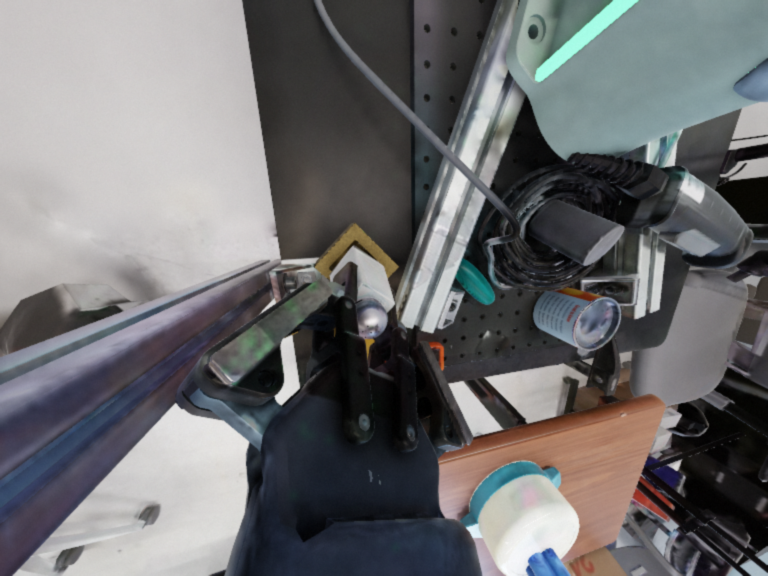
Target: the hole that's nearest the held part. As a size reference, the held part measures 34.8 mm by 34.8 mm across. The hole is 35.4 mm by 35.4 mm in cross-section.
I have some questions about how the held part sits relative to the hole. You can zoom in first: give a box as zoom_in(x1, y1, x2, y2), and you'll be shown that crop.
zoom_in(280, 210, 420, 350)
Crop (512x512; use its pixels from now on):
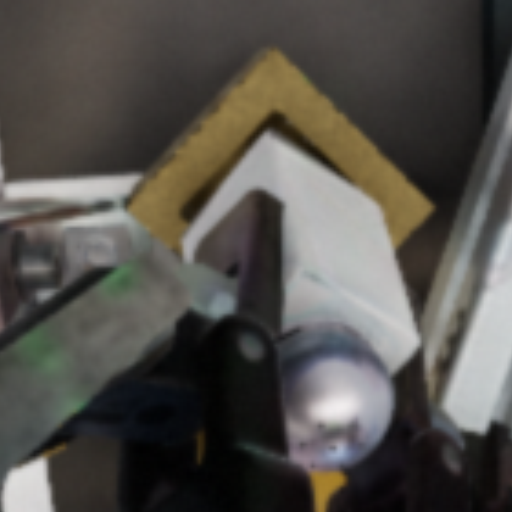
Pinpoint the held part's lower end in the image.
(282, 220)
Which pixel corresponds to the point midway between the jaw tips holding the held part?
(310, 266)
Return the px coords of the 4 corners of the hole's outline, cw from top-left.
(275, 106), (378, 205), (283, 306), (175, 214)
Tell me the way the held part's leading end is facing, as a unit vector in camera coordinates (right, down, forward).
[-0.20, -0.52, 0.83]
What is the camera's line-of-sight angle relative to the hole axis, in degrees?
11.3
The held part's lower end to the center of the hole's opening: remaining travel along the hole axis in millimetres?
Can't tell exactly when looking along the axis: probably 0 to 18 mm. A side view would help.
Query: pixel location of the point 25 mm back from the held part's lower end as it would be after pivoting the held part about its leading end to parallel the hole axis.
(294, 242)
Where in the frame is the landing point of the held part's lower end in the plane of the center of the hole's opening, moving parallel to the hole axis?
(278, 213)
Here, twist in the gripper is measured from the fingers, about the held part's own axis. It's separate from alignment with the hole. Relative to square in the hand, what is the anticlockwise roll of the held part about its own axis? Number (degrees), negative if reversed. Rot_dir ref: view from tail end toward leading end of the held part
0.7
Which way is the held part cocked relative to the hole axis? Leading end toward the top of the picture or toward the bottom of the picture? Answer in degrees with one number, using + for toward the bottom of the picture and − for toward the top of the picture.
-16.3
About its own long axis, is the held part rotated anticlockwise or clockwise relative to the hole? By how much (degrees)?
6.5 degrees anticlockwise
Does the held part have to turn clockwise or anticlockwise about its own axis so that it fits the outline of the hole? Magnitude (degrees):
6.5 degrees clockwise
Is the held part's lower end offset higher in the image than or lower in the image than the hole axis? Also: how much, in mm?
1.0 mm lower
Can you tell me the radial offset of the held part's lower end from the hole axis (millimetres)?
1.1
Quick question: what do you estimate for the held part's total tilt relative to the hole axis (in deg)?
16.3
